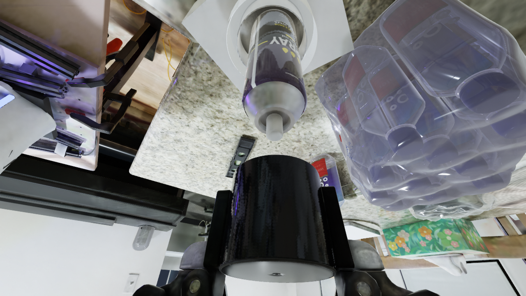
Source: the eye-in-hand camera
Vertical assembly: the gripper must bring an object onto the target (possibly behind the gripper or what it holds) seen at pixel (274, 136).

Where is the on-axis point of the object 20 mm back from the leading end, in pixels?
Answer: [275, 213]
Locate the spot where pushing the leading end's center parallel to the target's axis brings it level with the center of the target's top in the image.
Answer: [275, 139]
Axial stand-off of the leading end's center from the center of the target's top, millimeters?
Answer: 33.2 mm
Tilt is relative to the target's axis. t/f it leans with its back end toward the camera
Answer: true
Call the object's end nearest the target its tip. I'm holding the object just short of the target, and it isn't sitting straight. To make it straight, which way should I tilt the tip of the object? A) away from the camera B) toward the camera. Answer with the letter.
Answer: B
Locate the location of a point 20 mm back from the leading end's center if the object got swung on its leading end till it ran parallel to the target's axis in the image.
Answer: [276, 215]
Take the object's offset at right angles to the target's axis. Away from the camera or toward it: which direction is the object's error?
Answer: Away from the camera.
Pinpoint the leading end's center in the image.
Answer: [275, 182]
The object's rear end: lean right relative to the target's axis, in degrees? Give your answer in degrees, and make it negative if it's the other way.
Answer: 0
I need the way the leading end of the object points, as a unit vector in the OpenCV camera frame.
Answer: [0.04, -0.74, 0.67]
